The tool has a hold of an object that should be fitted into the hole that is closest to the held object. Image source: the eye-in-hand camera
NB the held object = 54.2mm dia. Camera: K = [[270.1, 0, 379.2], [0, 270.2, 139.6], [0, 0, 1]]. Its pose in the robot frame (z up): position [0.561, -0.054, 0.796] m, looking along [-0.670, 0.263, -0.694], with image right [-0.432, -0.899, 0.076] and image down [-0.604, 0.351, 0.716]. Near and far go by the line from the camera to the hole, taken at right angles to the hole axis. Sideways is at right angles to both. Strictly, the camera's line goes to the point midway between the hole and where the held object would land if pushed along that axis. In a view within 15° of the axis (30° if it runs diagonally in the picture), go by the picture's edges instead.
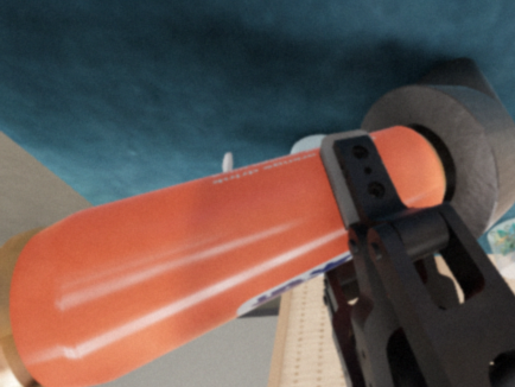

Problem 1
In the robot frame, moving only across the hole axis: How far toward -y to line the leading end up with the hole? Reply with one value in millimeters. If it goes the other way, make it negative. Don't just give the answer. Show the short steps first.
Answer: Move toward the bottom of the picture ≈ -0.2 mm, along [-0.61, -0.02, 0.79]
Move further from the camera ≈ 9.4 mm, along [-0.38, 0.88, -0.27]
y: -0.2 × -0.02 + 9.4 × 0.88 = 8.3 mm
Answer: -8.3

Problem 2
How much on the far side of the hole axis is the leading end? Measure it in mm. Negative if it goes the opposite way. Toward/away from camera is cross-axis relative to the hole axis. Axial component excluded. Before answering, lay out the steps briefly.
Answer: Leading end at [416, 169], hole at [412, 170]
Gap along the axis ≈ 7.1 mm
Pushed straight in, it lands at [423, 166]
Its miss has a component of 12.3 px nearer to the camera
Scale that way ≈ 1.3 px/mm
Offset = 12.3 / 1.3 = 9.5 mm
Answer: -9.5

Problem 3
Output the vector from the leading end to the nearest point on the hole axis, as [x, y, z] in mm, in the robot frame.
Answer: [-3.5, 8.3, -2.7]

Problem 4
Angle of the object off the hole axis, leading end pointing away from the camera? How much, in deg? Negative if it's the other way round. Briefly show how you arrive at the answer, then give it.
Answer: Leading end at [416, 169]
50 mm back along its center line: [337, 199]
If it were straight, that would be at [351, 193]
The difference has a component of 18.9 px further from the camera
At about 1.28 px/mm, that's 18.9 / 1.28 = 14.8 mm
Its rear end leans asin(14.8 / 50) = 17° that way, so its leading end points nearer to the camera
Answer: -17

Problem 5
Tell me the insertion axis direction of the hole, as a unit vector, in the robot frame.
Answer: [-0.69, -0.47, -0.54]

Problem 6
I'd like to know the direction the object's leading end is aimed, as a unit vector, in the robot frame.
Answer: [-0.54, -0.71, -0.45]
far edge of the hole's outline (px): [380, 182]
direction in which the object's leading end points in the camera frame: [0.84, -0.24, 0.49]
